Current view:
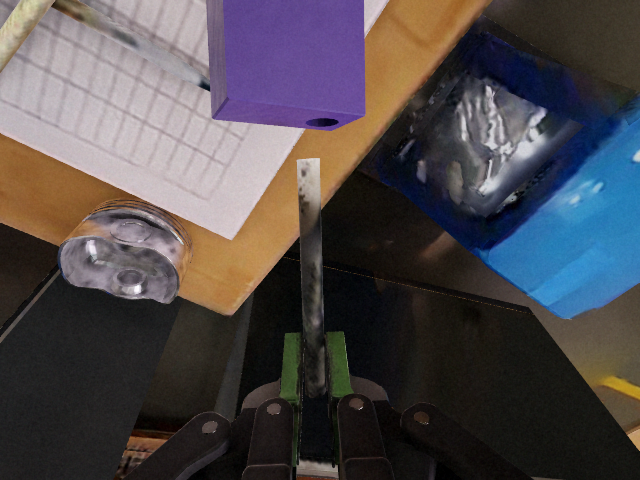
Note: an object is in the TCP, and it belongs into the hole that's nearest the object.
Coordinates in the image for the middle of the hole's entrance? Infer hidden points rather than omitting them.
x=322, y=122

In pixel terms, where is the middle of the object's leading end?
x=308, y=158

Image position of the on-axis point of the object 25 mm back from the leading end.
x=310, y=222

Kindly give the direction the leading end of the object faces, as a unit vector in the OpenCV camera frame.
[-0.03, -0.98, -0.17]

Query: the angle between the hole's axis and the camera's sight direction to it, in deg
76

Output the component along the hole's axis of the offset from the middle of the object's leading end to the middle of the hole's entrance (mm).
13.2

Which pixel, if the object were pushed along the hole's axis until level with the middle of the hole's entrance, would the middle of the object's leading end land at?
x=307, y=124

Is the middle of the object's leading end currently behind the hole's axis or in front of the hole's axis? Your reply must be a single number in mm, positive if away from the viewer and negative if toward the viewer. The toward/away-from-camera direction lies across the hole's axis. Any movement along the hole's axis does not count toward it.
+1.8

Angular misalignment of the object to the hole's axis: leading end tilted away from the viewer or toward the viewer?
toward

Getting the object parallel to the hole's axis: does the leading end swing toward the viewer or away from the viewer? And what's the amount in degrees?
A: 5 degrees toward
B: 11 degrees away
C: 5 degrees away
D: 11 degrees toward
C
